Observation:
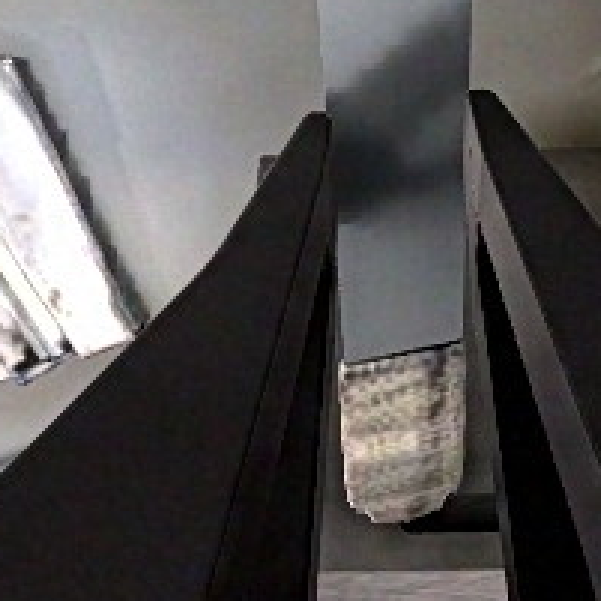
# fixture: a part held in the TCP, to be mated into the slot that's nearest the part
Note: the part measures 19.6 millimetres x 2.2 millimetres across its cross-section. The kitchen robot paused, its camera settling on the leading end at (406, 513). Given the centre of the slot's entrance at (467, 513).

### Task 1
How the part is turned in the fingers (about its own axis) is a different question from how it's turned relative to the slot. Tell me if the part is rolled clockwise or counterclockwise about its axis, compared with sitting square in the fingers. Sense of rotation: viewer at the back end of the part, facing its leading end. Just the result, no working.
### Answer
counterclockwise

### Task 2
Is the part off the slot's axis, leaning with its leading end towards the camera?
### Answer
yes

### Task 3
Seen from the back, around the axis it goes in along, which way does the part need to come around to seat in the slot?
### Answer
Clockwise

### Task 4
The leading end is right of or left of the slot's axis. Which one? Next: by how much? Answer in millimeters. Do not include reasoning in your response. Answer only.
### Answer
left, 10.2 mm

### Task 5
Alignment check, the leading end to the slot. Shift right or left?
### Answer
right

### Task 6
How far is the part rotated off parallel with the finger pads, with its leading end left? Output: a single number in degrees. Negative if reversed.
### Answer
0

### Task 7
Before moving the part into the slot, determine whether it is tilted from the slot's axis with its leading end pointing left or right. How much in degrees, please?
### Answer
left, 1°

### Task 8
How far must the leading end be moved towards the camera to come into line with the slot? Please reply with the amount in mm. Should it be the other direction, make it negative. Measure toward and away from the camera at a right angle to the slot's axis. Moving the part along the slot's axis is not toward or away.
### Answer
-0.4

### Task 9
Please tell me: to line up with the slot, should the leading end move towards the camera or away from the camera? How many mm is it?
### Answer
away, 0.4 mm
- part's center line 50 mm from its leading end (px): (402, 321)
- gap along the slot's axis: 0.5 mm
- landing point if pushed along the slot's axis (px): (406, 514)
